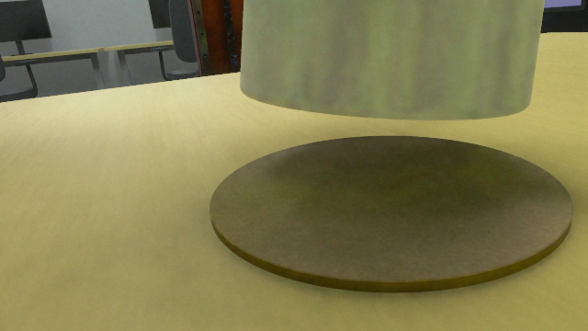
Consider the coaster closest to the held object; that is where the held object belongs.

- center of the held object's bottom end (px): [375, 95]
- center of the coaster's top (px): [375, 180]
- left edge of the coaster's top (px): [219, 182]
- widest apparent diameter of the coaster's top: 360 px
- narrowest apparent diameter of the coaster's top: 145 px
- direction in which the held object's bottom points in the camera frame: [-0.03, 0.95, 0.30]
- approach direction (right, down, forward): [0.09, 0.94, 0.33]
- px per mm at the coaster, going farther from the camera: 1.2
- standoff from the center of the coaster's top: 0.0233 m
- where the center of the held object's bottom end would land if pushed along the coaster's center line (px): [377, 164]
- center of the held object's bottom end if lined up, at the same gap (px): [373, 105]
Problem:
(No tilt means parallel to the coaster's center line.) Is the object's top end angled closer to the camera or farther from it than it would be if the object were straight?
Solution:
It's angled farther from the camera.
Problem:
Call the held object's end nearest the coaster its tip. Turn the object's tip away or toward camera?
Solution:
away
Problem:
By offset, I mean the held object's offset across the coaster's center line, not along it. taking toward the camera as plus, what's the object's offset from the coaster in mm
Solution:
-15.1 mm
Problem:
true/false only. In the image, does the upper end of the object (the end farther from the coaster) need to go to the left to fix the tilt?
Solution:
true
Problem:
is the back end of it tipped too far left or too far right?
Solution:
right
